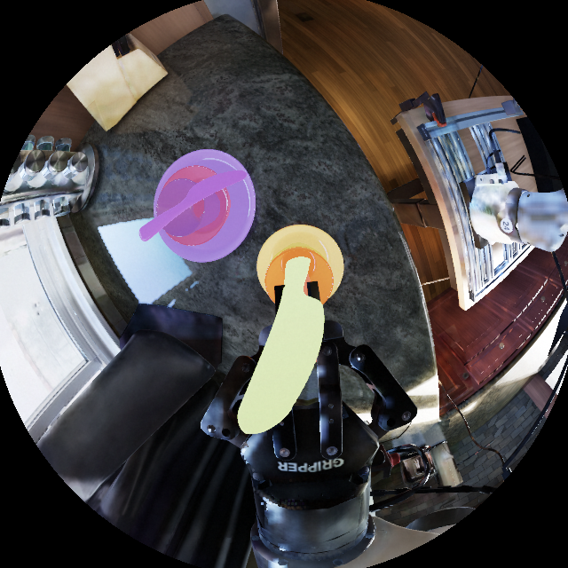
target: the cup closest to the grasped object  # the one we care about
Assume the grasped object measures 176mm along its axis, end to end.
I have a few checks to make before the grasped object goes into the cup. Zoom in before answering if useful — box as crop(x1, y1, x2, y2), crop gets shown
crop(190, 150, 370, 330)
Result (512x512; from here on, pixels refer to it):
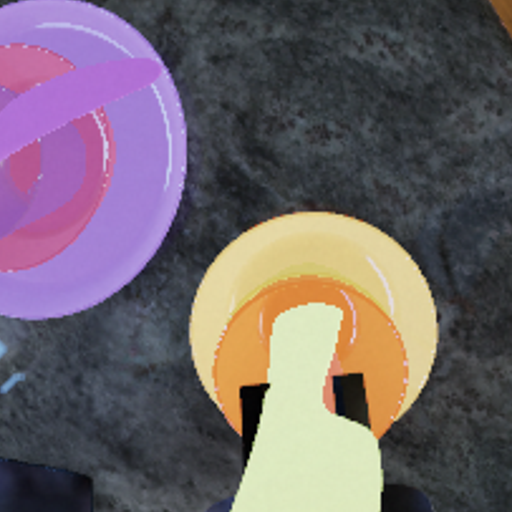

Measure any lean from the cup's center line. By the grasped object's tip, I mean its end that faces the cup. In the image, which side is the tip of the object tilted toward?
Right

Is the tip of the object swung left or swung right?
It's swung right.

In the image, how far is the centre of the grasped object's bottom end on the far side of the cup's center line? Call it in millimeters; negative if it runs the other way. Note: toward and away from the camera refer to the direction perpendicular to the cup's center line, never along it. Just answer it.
-30.4
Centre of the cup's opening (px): (310, 377)
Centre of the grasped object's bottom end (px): (310, 308)
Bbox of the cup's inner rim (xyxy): [217, 285, 403, 460]
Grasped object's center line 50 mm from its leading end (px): (302, 350)
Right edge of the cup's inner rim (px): (404, 372)
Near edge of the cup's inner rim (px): (304, 285)
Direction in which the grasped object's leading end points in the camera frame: [0.11, -0.34, 0.93]
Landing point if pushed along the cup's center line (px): (310, 300)
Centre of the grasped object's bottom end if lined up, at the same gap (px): (311, 389)
